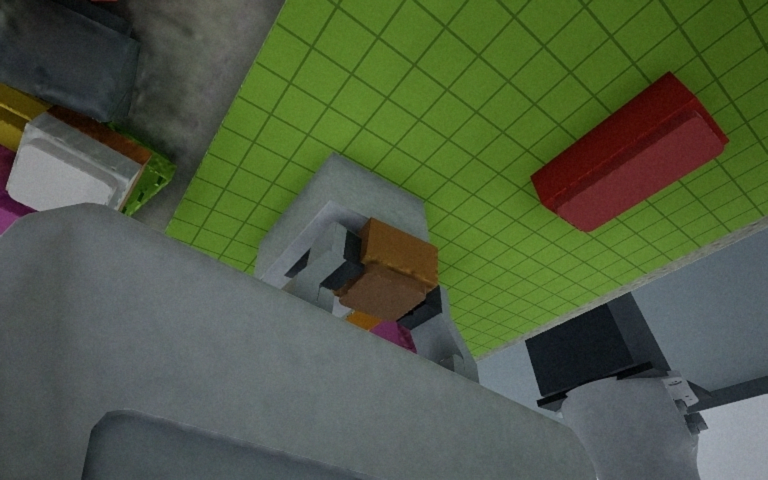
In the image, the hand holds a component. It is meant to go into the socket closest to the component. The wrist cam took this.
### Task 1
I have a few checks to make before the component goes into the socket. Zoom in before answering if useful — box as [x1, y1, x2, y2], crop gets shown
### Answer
[200, 40, 590, 430]
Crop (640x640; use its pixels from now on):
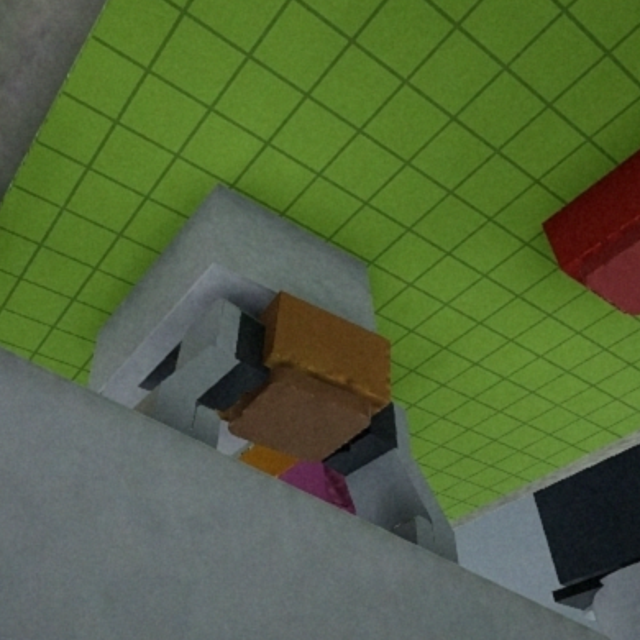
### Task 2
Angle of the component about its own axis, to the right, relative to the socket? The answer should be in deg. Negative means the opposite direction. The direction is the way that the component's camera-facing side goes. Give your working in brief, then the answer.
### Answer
Across its leading end, its midline runs from (250, 325) to (356, 370)
Matched to the socket, that would run from (254, 321) to (351, 373)
So it's rolled about 7° to the left
Final answer: -7
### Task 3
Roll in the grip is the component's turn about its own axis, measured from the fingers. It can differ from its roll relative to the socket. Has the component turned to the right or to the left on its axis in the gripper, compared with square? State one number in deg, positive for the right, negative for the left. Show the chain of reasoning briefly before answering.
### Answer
Across its leading end, its midline runs from (250, 325) to (356, 370)
Square in the fingers, that would run from (256, 319) to (349, 374)
So it's rolled about 10° to the left
Final answer: -10
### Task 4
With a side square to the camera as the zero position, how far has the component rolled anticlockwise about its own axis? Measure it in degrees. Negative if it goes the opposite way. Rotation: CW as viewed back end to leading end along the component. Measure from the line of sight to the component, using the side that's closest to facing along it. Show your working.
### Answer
Across its leading end, its midline runs from (250, 325) to (356, 370)
Square to the camera, that would run from (244, 342) to (365, 354)
So it's rolled about 27° clockwise
Final answer: -27
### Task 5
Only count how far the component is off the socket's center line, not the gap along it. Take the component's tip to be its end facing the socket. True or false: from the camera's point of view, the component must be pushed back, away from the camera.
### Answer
True
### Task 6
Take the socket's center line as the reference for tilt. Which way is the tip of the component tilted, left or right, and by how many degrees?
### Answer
Right, 7 degrees
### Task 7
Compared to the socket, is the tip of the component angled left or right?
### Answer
Right.
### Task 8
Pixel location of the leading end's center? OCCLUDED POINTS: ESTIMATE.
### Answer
(305, 348)
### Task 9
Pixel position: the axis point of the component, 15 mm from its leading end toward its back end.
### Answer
(300, 396)
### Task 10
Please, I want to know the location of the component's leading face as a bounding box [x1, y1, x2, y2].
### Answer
[224, 289, 391, 397]
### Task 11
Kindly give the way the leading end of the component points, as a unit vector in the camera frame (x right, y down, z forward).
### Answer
[0.08, -0.76, 0.65]
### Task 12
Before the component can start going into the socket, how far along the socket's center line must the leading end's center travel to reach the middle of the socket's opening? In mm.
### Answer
3.9 mm
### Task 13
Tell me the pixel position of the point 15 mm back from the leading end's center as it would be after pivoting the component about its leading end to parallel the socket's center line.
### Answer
(308, 396)
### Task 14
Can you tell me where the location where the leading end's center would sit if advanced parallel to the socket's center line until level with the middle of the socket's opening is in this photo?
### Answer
(304, 336)
